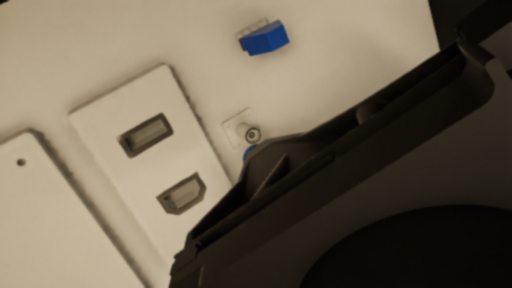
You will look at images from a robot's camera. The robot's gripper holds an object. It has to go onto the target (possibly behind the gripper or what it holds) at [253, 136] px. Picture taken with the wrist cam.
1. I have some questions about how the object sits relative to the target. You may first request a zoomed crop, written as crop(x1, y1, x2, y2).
crop(200, 110, 300, 210)
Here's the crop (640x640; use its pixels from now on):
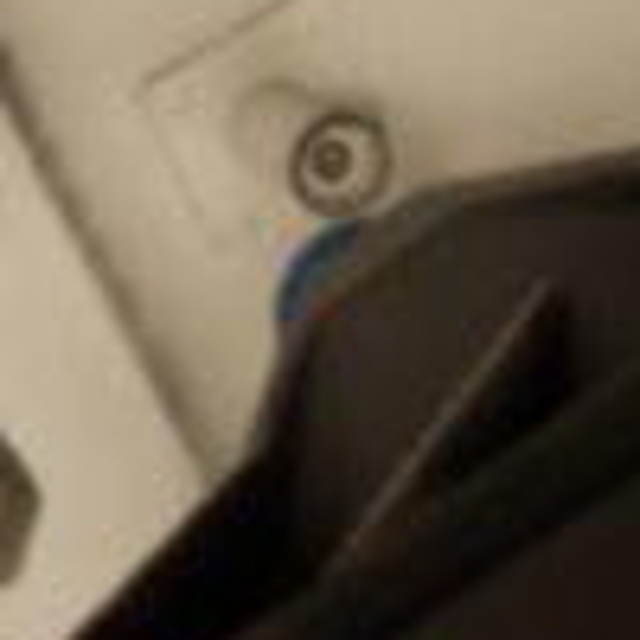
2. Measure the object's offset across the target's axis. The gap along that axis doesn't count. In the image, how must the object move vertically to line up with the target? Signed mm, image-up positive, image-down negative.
+8 mm
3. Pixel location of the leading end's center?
(365, 310)
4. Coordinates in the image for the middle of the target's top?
(342, 166)
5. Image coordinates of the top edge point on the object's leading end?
(364, 214)
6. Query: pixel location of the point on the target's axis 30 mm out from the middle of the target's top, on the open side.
(510, 264)
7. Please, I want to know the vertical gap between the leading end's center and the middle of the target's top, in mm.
14 mm
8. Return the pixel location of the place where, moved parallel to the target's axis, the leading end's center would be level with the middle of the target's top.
(297, 263)
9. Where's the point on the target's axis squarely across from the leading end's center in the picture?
(413, 207)
